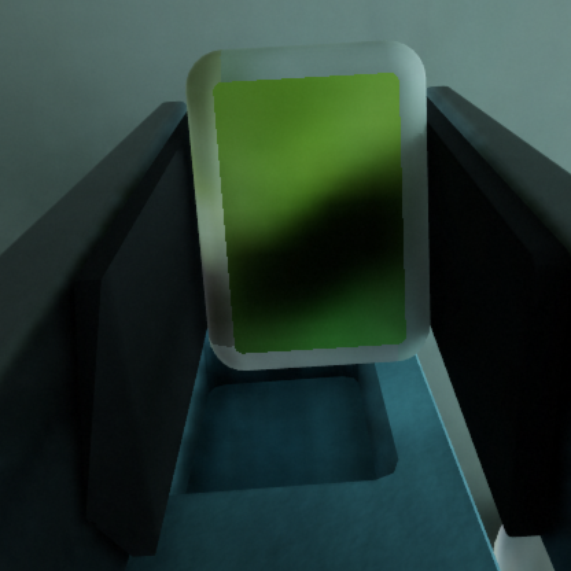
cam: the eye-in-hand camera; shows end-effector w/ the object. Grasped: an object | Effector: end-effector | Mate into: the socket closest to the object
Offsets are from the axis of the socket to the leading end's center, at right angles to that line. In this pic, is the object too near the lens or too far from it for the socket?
Too far
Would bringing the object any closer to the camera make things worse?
No
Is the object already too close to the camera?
No
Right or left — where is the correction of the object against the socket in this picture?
Left
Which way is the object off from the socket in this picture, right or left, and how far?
Right, 8.8 mm
